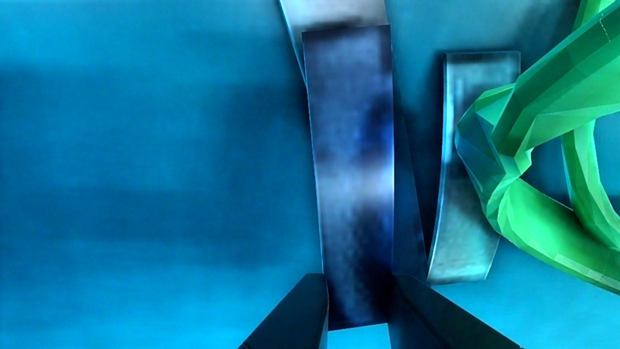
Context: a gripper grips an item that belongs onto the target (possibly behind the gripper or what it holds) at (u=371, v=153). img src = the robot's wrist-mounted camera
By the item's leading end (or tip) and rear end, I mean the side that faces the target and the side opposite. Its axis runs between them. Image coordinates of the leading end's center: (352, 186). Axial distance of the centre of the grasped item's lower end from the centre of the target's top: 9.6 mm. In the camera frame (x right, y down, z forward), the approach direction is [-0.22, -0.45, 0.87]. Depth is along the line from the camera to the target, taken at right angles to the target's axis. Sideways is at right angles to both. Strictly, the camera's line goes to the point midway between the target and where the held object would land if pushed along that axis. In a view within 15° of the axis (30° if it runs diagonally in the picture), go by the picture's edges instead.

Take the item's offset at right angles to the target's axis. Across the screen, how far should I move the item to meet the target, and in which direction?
7.0 mm to the right
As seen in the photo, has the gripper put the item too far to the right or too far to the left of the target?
It has put it too far to the left.
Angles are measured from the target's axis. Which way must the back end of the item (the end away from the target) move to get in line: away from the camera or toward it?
Away from the camera
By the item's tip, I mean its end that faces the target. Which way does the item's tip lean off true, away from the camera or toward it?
Away
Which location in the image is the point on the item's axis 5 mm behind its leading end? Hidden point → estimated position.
(358, 194)
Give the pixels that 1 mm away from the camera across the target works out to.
4.0
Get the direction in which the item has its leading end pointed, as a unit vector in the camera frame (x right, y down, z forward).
[-0.11, -0.26, 0.96]
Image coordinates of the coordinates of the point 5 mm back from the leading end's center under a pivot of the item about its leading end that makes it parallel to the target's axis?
(360, 199)
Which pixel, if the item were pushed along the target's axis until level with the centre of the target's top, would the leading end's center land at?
(339, 165)
